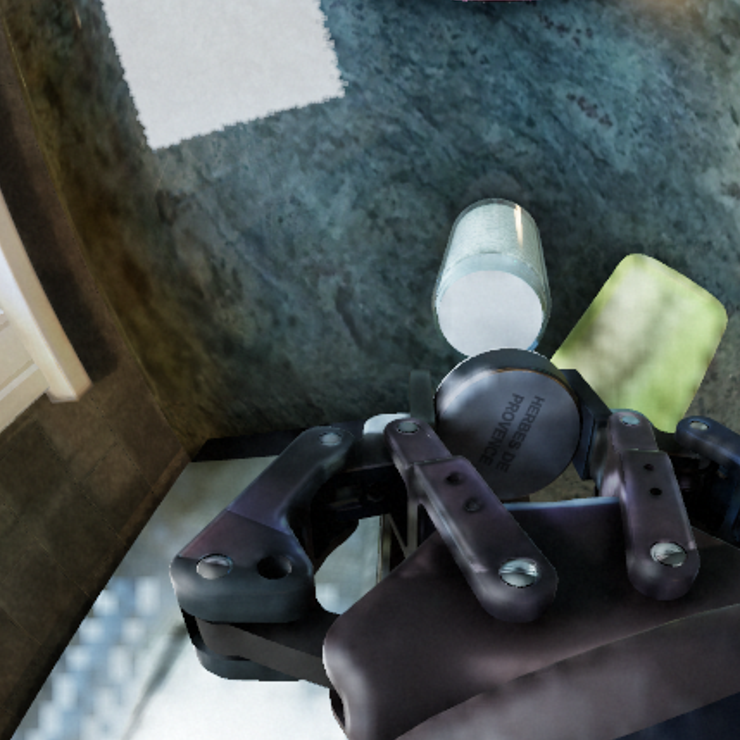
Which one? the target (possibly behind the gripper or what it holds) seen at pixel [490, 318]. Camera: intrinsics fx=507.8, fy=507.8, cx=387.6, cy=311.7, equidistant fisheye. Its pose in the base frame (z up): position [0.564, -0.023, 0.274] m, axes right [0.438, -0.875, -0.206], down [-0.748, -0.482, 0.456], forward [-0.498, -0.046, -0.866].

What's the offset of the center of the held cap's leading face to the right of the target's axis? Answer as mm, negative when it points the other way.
+5
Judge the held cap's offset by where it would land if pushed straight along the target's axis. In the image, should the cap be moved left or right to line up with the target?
Left
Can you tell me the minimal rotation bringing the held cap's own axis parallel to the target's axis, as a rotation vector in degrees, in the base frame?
[-2, -15, 0]
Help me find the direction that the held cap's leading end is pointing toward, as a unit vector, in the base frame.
[-0.26, 0.04, -0.97]
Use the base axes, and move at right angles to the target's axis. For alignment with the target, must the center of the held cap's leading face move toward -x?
no
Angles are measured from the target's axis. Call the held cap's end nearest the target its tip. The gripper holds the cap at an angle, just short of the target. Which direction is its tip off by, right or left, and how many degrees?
Left, 10 degrees
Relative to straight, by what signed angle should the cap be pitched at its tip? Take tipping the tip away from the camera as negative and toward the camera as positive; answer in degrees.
+12°
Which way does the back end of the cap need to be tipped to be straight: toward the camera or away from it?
The back end needs to be tipped away from the camera.
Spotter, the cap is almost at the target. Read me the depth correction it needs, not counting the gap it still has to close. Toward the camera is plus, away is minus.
+15 mm
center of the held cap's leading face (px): [501, 415]
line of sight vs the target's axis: 28 degrees
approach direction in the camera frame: [0.21, -0.46, 0.87]
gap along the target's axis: 34 mm
